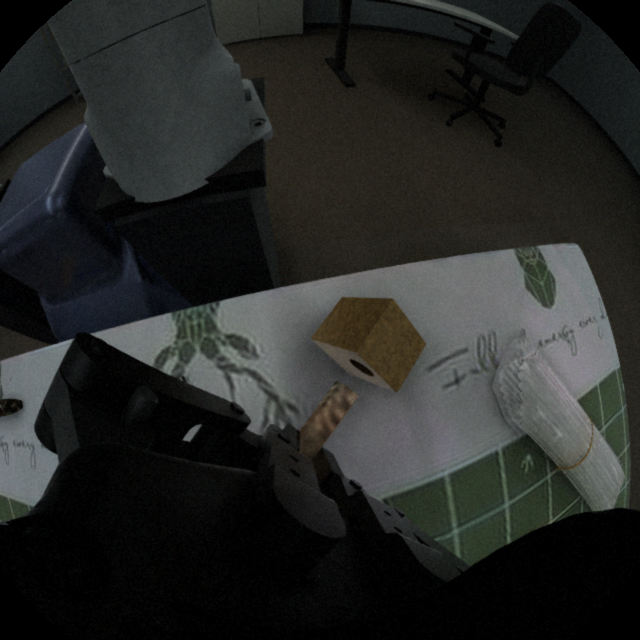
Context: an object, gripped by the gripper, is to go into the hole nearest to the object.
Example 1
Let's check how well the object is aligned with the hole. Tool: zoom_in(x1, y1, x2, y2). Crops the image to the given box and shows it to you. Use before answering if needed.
zoom_in(260, 320, 410, 470)
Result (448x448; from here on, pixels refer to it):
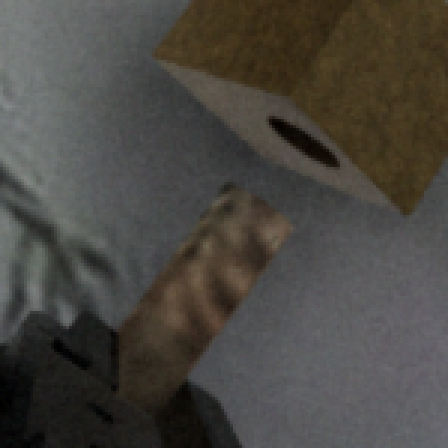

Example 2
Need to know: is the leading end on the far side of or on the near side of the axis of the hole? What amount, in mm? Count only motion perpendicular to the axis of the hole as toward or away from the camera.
Can't tell exactly from this view: probably between 12 mm to the near side and 1 mm to the near side. A closer look or another angle would help.

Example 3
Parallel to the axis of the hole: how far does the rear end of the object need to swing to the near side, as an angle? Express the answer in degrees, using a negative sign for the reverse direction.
0

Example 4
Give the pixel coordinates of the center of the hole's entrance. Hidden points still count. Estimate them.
(303, 143)

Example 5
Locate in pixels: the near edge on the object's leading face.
(263, 199)

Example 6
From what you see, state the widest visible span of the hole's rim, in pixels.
87 px

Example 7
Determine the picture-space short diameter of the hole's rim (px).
18 px

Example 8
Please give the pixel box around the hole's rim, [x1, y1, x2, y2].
[267, 117, 340, 168]

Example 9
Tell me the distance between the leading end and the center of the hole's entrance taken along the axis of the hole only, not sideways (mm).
13 mm

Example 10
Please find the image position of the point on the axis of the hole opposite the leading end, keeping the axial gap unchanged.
(259, 206)

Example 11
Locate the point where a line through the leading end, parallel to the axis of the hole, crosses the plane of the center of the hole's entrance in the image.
(305, 140)
